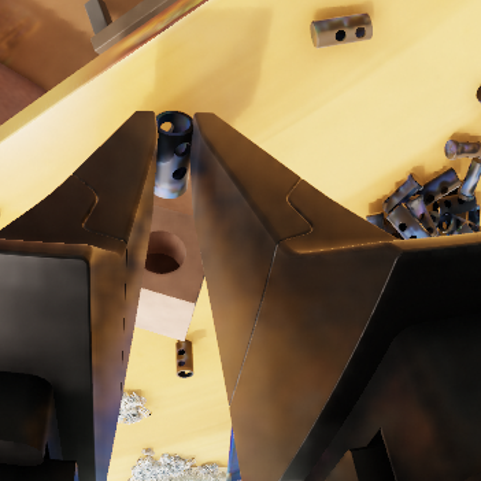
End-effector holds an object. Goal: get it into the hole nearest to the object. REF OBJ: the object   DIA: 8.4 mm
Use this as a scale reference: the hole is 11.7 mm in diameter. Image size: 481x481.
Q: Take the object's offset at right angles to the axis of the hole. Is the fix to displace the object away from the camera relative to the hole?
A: No
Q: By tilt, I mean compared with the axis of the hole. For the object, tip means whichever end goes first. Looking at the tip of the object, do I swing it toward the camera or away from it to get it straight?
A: Away
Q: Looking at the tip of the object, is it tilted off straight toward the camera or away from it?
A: Toward
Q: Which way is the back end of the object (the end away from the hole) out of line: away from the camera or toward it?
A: Away from the camera
